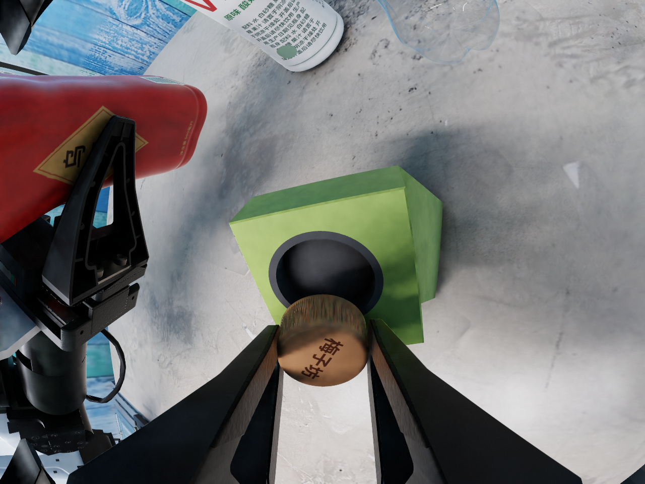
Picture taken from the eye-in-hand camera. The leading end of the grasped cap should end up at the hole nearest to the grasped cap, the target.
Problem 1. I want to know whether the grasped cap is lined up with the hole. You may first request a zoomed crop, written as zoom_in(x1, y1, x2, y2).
zoom_in(200, 170, 450, 420)
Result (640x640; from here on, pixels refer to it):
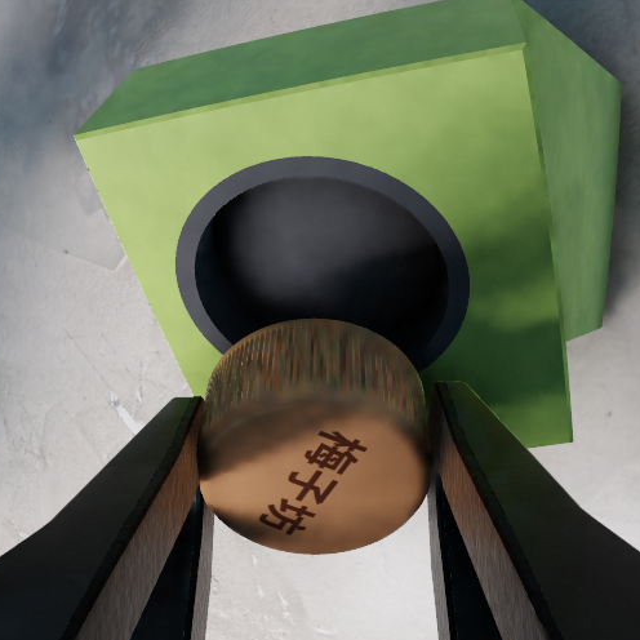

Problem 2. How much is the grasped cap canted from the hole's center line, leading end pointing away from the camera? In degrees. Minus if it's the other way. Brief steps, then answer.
Leading end at [314, 407]
10 mm back along its center line: [313, 457]
If it were straight, that would be at [304, 462]
The difference has a component of 6.3 px toward the camera
At about 4.84 px/mm, that's 6.3 / 4.84 = 1.3 mm
Its rear end leans asin(1.3 / 10) = 7° that way, so its leading end points away from the camera
=> 7

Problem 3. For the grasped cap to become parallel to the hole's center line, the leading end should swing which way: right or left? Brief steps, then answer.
Leading end at [314, 407]
10 mm back along its center line: [313, 457]
If it were straight, that would be at [304, 462]
The difference has a component of 8.2 px right
At about 7.85 px/mm, that's 8.2 / 7.85 = 1.0 mm
Its rear end leans asin(1.0 / 10) = 6° that way, so its leading end points left
=> Right

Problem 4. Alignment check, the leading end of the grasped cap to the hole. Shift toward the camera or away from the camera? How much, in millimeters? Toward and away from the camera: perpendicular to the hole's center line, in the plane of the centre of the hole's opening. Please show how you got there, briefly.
Leading end at [314, 407], hole at [319, 289]
Gap along the axis ≈ 4.3 mm
Pushed straight in, it lands at [319, 386]
Its miss has a component of 94.9 px away from the camera
Scale that way ≈ 5.49 px/mm
Offset = 94.9 / 5.49 = 17.3 mm
=> Toward, 17.3 mm

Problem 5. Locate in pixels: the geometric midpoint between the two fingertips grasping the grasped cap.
[315, 426]

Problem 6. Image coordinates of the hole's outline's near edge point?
[340, 179]

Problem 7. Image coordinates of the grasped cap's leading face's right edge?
[421, 420]
